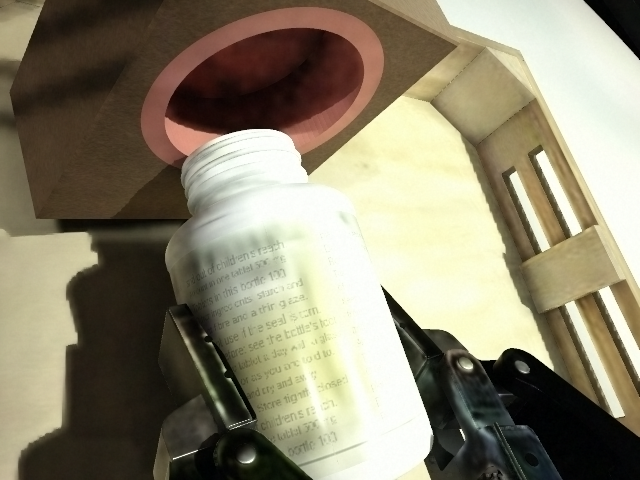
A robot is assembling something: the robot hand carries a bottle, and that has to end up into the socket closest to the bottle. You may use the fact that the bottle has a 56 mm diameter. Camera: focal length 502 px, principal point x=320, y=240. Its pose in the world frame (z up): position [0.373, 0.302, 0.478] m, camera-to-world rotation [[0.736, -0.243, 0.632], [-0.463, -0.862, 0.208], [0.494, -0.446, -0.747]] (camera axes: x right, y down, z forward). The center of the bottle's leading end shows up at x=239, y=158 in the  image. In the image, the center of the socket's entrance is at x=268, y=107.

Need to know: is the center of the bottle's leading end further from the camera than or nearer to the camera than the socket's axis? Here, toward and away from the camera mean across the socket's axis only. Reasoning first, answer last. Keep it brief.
Leading end at x=239, y=158, socket at x=268, y=107
Gap along the axis ≈ 2.5 mm
Pushed straight in, it lands at x=236, y=152
Its miss has a component of 31.3 px further from the camera
Scale that way ≈ 1.85 px/mm
Offset = 31.3 / 1.85 = 16.9 mm
Answer: Further
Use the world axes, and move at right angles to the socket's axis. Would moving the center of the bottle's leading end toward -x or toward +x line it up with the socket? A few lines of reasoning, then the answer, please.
Move to the right ≈ 13.3 mm, along [0.81, -0.12, 0.58]
Move further from the camera ≈ -17.0 mm, along [0.58, -0.08, -0.81]
x: 13.3 × 0.81 + -17.0 × 0.58 = 0.9 mm
Answer: +x
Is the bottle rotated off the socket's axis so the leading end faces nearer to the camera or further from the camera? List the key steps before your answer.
Leading end at x=239, y=158
50 mm back along its center line: x=287, y=315
If it were straight, that would be at x=294, y=311
The difference has a component of 2.1 px further from the camera
At about 0.7 px/mm, that's 2.1 / 0.7 = 3.0 mm
Its rear end leans asin(3.0 / 50) = 3° that way, so its leading end points nearer to the camera
Answer: Nearer
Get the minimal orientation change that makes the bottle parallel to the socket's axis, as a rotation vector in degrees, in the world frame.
[-4, 1, 0]
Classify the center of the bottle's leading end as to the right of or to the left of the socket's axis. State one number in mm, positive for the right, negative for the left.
-13.3
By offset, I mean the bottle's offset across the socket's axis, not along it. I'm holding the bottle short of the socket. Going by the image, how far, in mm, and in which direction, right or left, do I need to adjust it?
13.3 mm, right
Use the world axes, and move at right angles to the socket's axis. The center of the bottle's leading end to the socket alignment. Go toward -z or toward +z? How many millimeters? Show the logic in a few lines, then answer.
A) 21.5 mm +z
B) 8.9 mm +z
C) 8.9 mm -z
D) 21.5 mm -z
Move to the right ≈ 13.3 mm, along [0.81, -0.12, 0.58]
Move further from the camera ≈ -17.0 mm, along [0.58, -0.08, -0.81]
z: 13.3 × 0.58 + -17.0 × -0.81 = 21.5 mm
Answer: A
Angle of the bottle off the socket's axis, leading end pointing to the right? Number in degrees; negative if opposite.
3
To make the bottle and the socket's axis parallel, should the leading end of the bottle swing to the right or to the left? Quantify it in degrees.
3 degrees left
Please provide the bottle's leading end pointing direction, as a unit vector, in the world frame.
[0.15, 0.99, 0.08]
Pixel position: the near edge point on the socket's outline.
x=248, y=37
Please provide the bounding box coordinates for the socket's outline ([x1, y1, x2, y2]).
[164, 28, 364, 164]
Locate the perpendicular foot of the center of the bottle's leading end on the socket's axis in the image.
x=271, y=114
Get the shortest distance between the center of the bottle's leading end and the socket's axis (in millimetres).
21.6
